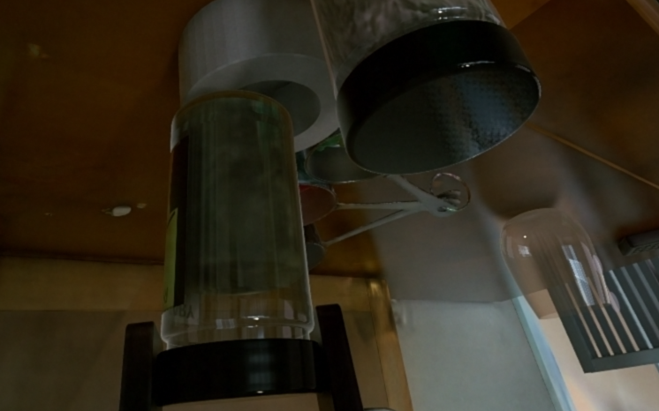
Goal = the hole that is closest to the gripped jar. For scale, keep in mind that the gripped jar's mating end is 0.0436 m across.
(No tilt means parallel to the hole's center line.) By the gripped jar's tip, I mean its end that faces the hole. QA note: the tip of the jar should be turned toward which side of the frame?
Left

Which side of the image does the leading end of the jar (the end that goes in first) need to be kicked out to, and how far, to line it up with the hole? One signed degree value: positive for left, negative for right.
4°

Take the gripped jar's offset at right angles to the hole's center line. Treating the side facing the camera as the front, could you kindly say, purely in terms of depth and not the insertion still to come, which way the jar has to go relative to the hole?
Toward the back

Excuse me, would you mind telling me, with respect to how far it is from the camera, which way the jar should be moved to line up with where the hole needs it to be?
Farther from the camera

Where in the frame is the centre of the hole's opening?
(268, 115)

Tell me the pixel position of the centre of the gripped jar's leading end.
(232, 124)

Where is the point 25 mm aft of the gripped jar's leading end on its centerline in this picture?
(234, 185)

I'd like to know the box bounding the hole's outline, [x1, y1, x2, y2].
[215, 80, 320, 144]

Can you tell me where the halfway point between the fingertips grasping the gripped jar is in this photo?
(236, 318)

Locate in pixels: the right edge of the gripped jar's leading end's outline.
(291, 119)

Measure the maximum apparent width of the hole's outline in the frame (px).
107

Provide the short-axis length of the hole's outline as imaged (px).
62

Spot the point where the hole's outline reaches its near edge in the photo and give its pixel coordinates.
(265, 80)

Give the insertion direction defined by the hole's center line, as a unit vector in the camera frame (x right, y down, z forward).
[-0.14, -0.86, 0.49]

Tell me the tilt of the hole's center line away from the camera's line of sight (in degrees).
54

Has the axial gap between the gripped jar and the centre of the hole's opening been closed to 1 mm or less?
no

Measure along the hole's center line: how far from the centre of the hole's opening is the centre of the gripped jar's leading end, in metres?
0.0135 m

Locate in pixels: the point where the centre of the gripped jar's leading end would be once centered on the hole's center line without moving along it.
(272, 142)
